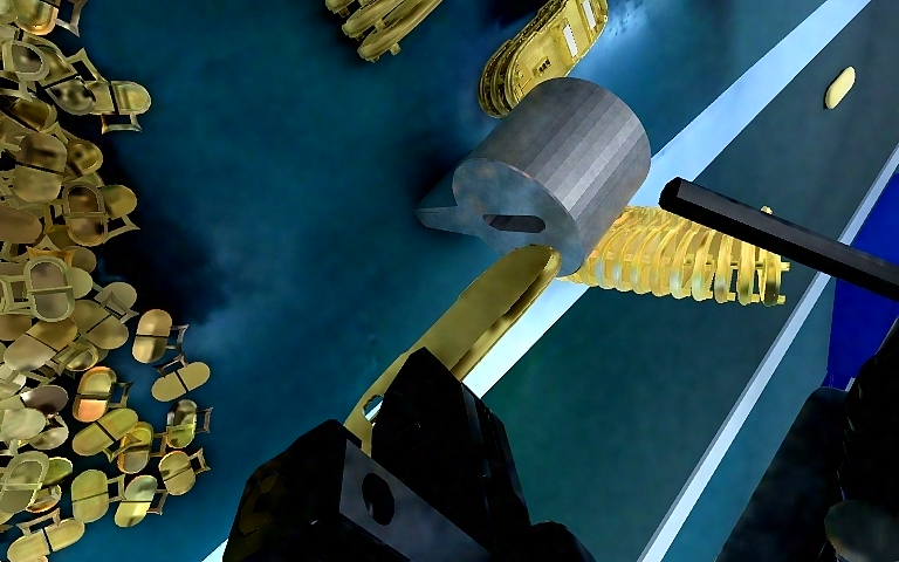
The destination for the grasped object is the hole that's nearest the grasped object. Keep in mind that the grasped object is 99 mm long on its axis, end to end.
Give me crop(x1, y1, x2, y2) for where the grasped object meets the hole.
crop(340, 130, 720, 510)
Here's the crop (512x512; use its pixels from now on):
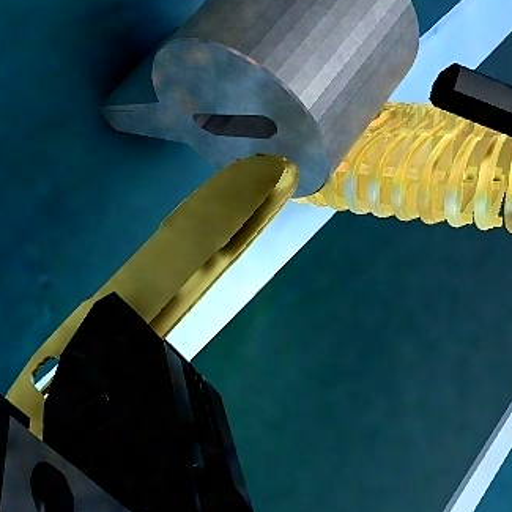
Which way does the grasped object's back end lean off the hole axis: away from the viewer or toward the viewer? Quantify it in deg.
Away, 2.0 degrees
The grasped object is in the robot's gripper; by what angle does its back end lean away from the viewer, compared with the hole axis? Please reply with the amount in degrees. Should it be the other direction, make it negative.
+2.0
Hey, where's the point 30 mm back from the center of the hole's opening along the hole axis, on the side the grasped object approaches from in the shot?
(170, 200)
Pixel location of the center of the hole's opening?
(233, 126)
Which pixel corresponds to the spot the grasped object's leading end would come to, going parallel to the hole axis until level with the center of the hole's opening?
(283, 151)
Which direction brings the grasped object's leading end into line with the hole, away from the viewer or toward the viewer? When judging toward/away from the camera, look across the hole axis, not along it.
Away
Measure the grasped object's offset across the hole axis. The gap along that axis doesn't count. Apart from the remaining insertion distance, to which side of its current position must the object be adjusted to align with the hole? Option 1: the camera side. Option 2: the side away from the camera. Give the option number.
2
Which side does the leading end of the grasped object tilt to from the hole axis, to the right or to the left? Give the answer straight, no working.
Right
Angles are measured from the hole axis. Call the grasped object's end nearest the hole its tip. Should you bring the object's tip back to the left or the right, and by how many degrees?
The left, 4.3°
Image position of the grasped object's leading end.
(277, 158)
